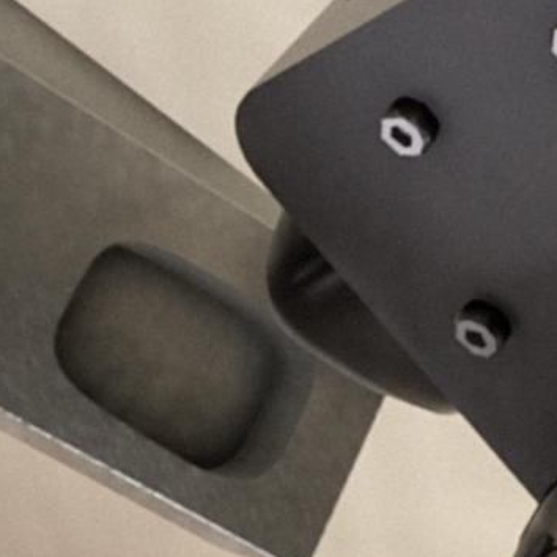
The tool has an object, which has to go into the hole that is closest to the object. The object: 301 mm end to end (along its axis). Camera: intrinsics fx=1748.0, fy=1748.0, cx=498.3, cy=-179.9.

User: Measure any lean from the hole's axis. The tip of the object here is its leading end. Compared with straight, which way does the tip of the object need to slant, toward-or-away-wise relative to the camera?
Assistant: Away from the camera
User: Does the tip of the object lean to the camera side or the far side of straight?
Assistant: It leans to the camera side, by 8.5°.
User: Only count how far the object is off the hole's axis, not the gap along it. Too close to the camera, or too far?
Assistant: Too far.
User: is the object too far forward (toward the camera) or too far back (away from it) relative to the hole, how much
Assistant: too far back, 17 mm
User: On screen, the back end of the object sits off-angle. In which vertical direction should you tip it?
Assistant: Down
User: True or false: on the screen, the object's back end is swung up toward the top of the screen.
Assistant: True
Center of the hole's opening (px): (189, 358)
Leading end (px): (340, 323)
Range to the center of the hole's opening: 27.4 cm
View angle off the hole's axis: 24.1 degrees
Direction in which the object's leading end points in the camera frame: [-0.66, 0.50, 0.57]
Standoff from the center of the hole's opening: 14 mm
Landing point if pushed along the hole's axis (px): (297, 320)
